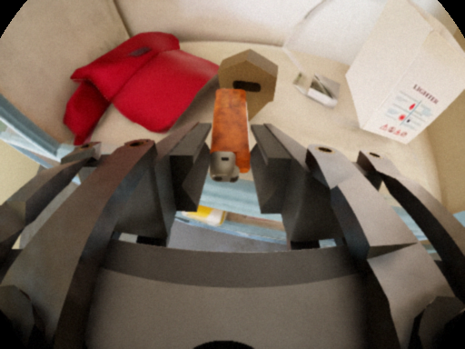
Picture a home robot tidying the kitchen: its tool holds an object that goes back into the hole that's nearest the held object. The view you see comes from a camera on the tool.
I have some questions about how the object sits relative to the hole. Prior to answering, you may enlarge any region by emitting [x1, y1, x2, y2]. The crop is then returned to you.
[140, 50, 300, 210]
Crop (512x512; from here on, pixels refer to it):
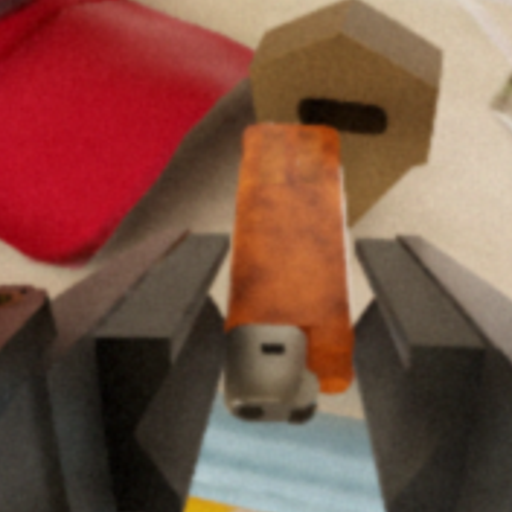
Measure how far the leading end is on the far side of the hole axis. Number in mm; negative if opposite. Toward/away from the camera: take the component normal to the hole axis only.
-1.9
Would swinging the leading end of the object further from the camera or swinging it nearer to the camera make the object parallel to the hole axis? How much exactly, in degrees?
Nearer, 10°
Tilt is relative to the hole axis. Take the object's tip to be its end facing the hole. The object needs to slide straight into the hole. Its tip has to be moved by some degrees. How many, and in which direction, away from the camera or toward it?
10 degrees, toward the camera.
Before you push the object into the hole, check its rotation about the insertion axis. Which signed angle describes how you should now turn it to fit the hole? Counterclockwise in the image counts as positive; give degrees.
+5°
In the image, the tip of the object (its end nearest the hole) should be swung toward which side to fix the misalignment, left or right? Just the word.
right
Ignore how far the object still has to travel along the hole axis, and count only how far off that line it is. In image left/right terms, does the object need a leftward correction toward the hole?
No
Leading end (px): (291, 139)
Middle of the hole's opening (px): (342, 116)
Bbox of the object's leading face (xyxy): [243, 121, 339, 156]
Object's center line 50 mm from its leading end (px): (289, 290)
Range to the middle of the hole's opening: 16.7 cm
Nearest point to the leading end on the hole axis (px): (331, 156)
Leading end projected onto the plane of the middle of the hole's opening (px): (304, 100)
